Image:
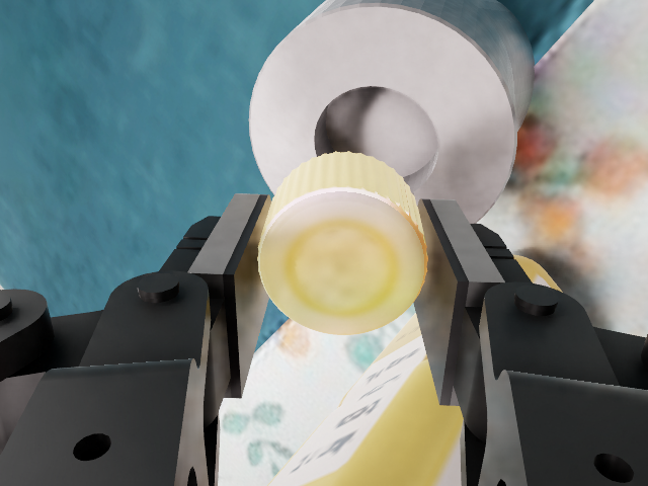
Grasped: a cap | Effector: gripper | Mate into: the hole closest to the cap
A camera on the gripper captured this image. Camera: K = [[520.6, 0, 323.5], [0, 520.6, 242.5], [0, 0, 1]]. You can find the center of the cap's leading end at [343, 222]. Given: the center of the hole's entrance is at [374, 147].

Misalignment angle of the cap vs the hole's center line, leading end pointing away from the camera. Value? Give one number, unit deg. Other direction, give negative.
13
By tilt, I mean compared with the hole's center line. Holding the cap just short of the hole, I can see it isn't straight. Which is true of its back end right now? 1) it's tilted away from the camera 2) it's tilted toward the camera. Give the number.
2
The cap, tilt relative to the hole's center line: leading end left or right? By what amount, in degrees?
8 deg left
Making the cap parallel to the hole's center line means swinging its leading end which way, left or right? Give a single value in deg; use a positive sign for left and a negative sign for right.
-8
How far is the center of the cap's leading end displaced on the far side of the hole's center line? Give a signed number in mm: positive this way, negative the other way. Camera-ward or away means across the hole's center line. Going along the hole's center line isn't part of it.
1.8
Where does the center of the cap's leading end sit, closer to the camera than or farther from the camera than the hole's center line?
farther
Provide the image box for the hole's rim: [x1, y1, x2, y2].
[314, 86, 438, 201]
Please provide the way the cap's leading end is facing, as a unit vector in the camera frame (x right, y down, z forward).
[0.06, -0.45, 0.89]
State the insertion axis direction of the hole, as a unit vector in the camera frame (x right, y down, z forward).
[0.25, -0.59, 0.77]
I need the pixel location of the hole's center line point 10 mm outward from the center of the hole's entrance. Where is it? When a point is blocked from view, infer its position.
[366, 166]
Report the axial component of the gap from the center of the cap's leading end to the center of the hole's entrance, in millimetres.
31.6
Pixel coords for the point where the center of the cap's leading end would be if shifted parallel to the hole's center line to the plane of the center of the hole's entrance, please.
[371, 153]
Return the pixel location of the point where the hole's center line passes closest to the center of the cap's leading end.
[346, 216]
